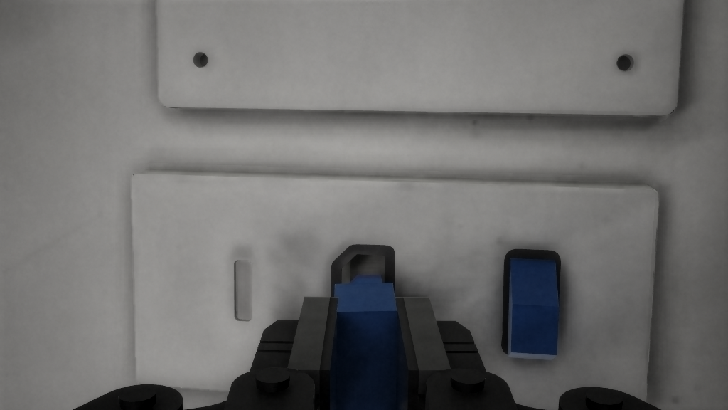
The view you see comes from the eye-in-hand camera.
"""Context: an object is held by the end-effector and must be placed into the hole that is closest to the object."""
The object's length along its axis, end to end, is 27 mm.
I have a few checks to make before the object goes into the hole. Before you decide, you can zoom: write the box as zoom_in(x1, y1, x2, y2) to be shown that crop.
zoom_in(280, 190, 500, 410)
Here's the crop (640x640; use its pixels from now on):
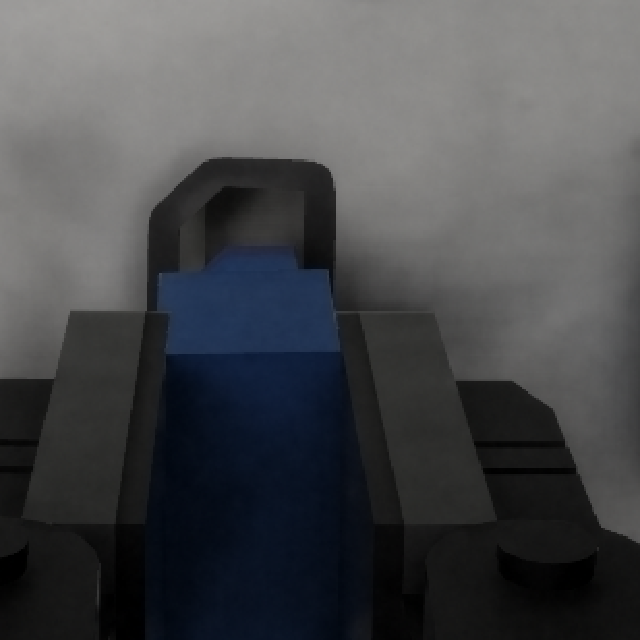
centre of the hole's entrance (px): (240, 306)
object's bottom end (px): (244, 358)
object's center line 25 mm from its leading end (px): (249, 491)
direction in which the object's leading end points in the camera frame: [-0.01, -0.22, 0.98]
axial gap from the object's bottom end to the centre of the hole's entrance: 1.5 mm
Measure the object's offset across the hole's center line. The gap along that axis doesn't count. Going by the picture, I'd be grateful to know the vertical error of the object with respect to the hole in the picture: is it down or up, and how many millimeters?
Down, 3.6 mm
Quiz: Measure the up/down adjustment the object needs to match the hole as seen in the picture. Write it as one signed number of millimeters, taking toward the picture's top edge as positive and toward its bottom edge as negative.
+3.6 mm
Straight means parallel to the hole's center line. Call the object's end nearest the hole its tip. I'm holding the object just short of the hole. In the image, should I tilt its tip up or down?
Down
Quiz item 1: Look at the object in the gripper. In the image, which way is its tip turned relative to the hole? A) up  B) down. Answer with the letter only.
A
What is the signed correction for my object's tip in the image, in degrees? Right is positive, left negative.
10°
